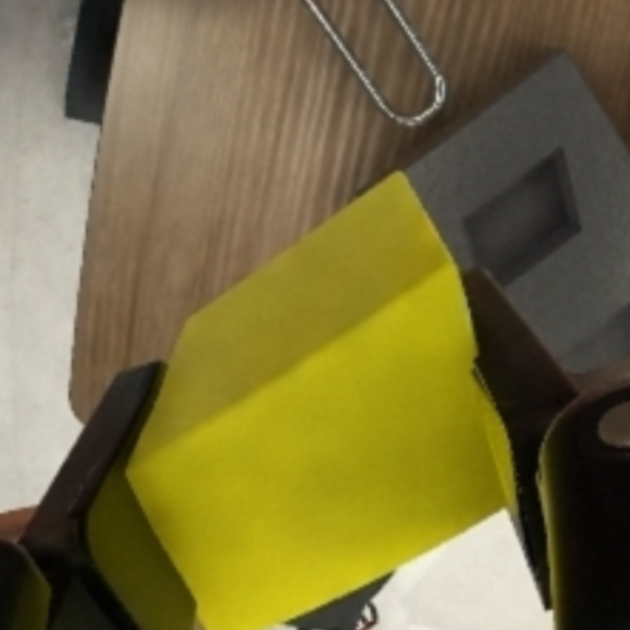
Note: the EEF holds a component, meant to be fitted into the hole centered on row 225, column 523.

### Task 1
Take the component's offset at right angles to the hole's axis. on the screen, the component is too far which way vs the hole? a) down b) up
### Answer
b

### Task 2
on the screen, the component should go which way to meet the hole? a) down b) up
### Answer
a

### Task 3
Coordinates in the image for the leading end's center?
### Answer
(318, 331)

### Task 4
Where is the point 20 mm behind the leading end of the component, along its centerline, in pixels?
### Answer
(318, 398)

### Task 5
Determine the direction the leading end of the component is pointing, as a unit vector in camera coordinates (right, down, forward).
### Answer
[0.03, -0.19, 0.98]

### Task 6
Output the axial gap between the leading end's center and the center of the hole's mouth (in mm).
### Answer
115.1

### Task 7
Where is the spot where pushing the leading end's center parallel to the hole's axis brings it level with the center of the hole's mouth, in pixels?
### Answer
(318, 183)

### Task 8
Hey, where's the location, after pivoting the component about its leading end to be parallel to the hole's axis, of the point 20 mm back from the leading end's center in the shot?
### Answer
(318, 394)
